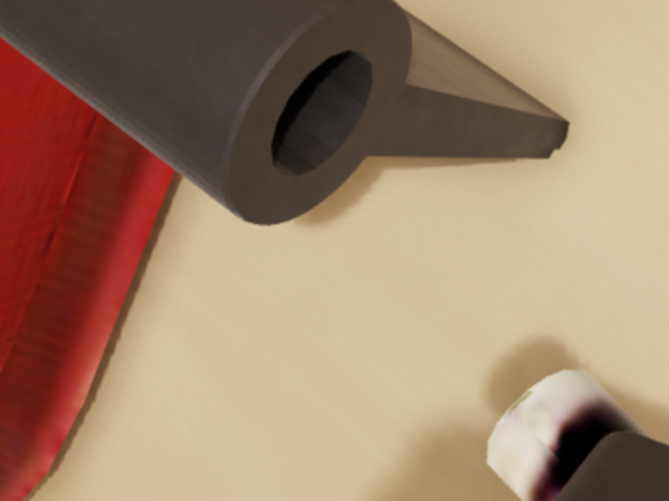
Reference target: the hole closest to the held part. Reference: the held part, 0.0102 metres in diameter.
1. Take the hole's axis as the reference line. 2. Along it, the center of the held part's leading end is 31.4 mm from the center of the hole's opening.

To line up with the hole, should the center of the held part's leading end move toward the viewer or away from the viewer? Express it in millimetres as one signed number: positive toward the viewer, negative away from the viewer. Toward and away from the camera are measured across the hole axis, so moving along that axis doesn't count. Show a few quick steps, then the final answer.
Leading end at (526, 407), hole at (322, 114)
Gap along the axis ≈ 31.4 mm
Pushed straight in, it lands at (238, 190)
Its miss has a component of 23.2 px toward the viewer
Scale that way ≈ 5.97 px/mm
Offset = 23.2 / 5.97 = 3.9 mm
So: -3.9

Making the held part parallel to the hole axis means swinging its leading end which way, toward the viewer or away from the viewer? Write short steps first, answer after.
If it were straight, the held part would be seen about 70° from end-on
It's seen about 68° from end-on
Its back end leans 70 - 68 = 2° toward the viewer, so its leading end points away from the viewer
So: Toward

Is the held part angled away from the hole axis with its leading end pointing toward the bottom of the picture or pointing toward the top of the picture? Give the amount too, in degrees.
Up, 8°

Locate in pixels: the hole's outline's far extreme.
(349, 135)

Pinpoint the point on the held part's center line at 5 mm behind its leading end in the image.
(568, 451)

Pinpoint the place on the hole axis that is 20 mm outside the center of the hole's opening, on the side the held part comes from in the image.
(502, 243)

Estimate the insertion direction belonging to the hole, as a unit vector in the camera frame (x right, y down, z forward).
[-0.73, -0.58, 0.37]
